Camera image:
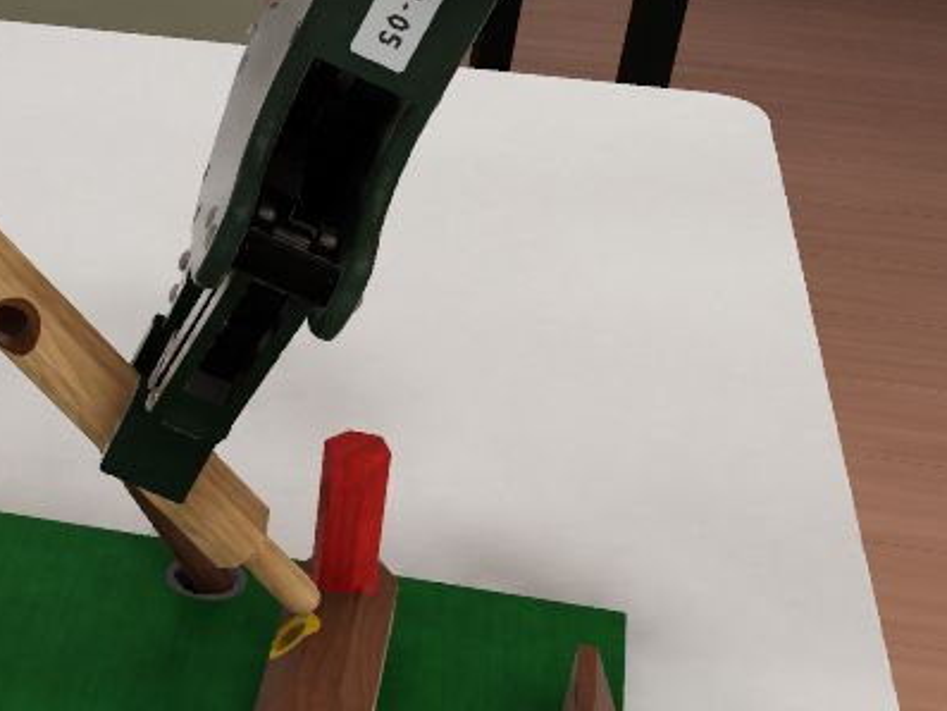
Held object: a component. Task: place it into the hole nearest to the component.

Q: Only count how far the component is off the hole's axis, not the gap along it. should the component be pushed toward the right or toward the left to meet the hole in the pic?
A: toward the left
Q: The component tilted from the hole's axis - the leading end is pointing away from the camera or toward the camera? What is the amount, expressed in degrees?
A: away, 8.3 degrees
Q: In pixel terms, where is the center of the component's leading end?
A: [310, 605]
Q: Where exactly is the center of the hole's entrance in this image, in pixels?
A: [289, 635]
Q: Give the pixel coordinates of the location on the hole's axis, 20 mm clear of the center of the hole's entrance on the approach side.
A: [228, 571]
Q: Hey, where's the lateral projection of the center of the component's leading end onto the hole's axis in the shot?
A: [283, 628]
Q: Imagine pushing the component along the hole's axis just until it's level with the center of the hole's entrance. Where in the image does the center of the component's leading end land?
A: [316, 611]
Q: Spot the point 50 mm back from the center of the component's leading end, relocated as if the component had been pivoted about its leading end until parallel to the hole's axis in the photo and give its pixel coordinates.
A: [154, 440]
